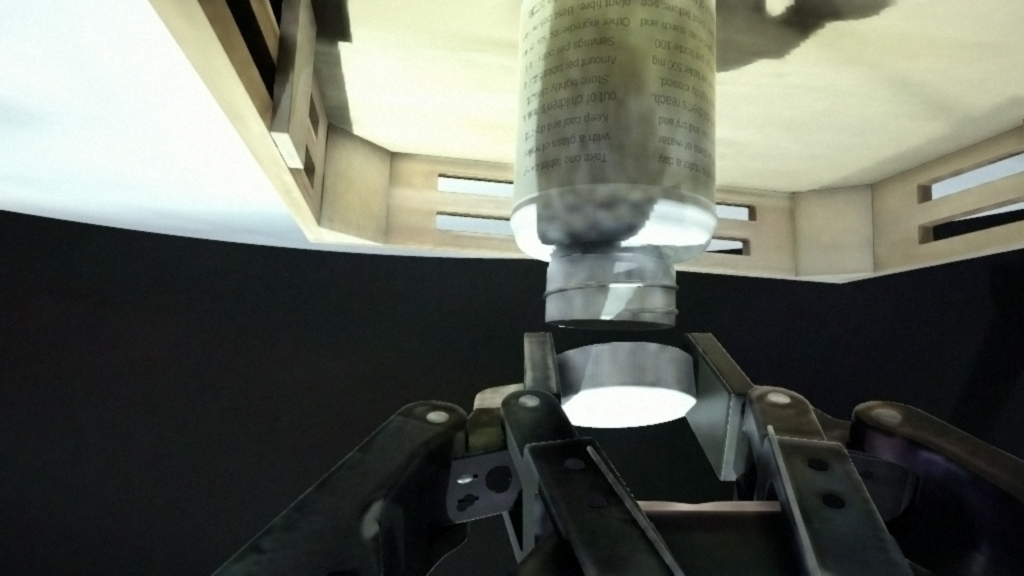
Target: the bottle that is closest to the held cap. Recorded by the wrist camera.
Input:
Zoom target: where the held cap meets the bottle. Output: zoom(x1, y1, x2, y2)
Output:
zoom(470, 280, 730, 540)
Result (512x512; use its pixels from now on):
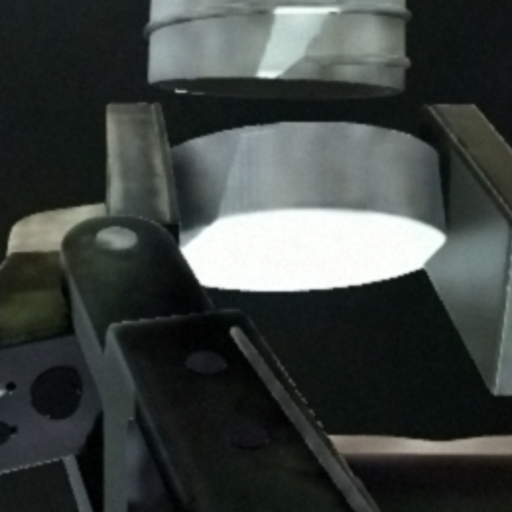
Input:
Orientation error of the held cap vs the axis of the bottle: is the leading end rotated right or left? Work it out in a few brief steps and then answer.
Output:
Leading end at (289, 174)
10 mm back along its center line: (295, 246)
If it were straight, that would be at (288, 248)
The difference has a component of 6.9 px right
At about 7.57 px/mm, that's 6.9 / 7.57 = 0.9 mm
Its rear end leans asin(0.9 / 10) = 5° that way, so its leading end points left
=> Left
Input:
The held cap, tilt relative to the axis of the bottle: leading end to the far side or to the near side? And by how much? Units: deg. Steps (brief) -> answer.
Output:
If it were straight, the held cap would be seen about 89° from end-on
It's seen about 72° from end-on
Its rear end leans 89 - 72 = 17° to the near side, so its leading end points to the far side
=> Far side, 17°
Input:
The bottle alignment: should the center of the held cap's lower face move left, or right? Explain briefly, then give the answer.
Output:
Leading end at (289, 174), bottle at (274, 89)
Gap along the axis ≈ 11.6 mm
Pushed straight on, it lands at (291, 89)
Its miss has a component of 16.8 px right
Scale that way ≈ 7.35 px/mm
Offset = 16.8 / 7.35 = 2.3 mm
=> Left
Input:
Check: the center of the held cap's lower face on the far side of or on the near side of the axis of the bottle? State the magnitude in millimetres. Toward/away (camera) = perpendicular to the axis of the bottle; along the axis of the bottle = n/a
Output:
Can't tell exactly from this view: probably between 7.0 mm to the near side and 7.0 mm to the far side. A closer look or another angle would help.
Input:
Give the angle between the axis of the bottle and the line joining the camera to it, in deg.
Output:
85°
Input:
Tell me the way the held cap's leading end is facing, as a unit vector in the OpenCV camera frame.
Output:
[0.00, -0.90, 0.44]
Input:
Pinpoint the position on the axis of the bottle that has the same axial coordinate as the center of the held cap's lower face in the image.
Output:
(272, 173)
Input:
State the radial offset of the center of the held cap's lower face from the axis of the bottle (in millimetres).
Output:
2.3 mm
